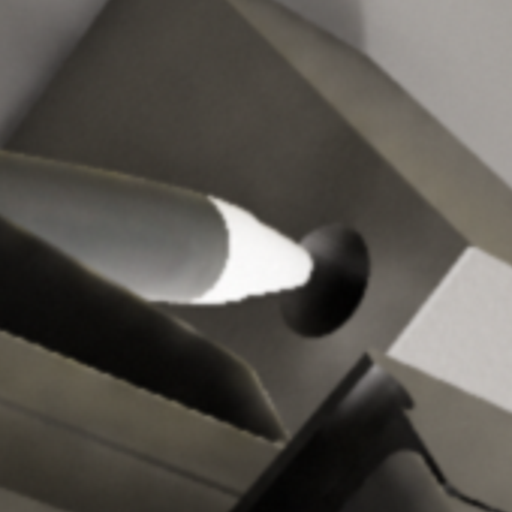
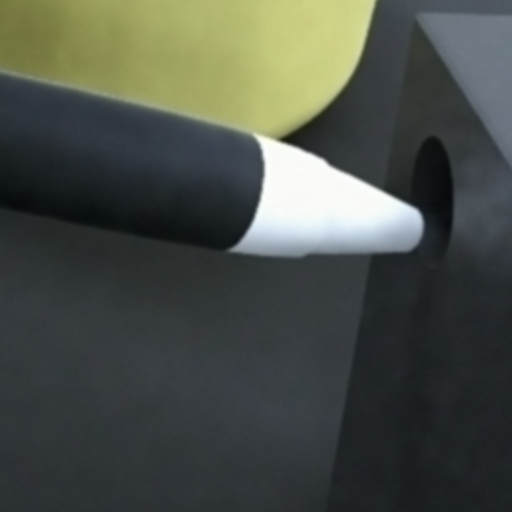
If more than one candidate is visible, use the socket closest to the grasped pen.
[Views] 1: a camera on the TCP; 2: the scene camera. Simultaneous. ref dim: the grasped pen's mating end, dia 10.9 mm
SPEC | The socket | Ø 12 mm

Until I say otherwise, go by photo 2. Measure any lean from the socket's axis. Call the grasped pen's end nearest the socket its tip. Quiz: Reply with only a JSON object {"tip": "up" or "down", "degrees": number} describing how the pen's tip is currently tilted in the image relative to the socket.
{"tip": "down", "degrees": 11.2}
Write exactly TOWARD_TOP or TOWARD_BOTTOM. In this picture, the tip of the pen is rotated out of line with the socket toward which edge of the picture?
TOWARD_BOTTOM
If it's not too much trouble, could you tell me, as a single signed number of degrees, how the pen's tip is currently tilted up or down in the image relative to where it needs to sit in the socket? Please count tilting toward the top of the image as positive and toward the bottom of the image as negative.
-11.2°
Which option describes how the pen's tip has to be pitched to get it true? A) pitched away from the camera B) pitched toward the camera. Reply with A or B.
B
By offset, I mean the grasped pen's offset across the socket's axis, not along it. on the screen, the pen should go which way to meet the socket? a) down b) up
b
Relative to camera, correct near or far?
Near
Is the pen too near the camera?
No
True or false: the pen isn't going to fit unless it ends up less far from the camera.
True
